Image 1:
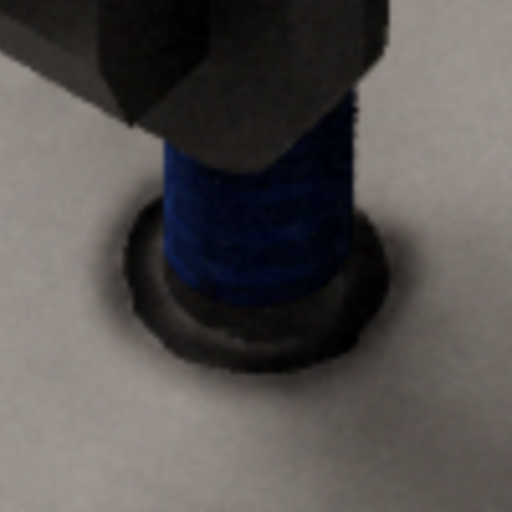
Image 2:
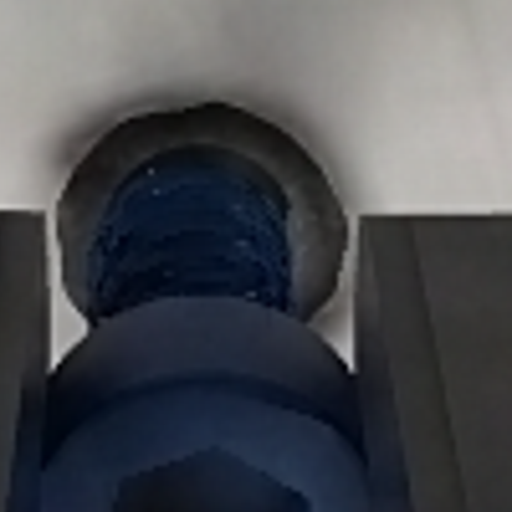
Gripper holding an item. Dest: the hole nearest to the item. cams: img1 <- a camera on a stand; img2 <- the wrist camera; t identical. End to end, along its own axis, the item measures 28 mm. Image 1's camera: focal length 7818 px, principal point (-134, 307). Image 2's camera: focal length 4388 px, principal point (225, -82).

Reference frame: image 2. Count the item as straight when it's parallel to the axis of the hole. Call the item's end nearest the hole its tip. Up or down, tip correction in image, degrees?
Down 7°
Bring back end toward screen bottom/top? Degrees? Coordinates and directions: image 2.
Toward screen top, 7°
